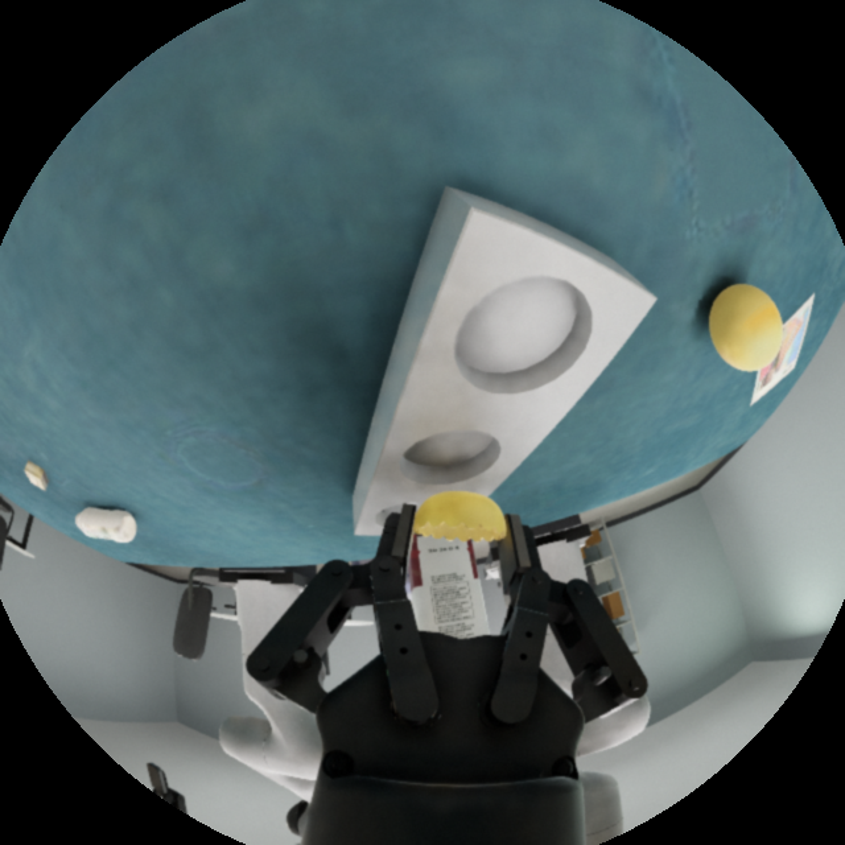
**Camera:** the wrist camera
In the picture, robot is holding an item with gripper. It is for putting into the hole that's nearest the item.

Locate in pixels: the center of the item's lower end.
[462, 497]
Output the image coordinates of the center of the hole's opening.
[450, 460]
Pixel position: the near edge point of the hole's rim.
[444, 431]
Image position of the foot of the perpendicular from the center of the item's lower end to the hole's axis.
[455, 483]
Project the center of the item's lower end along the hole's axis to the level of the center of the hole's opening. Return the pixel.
[457, 476]
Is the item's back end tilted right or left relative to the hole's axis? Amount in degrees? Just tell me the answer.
15° left
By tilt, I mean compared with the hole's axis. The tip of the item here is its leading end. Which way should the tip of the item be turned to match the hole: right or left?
Left
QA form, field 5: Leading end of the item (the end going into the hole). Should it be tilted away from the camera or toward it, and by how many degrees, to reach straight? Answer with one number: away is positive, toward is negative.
7°
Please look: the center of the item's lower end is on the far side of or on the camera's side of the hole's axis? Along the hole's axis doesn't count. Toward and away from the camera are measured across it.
Far side
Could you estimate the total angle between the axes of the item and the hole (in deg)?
17
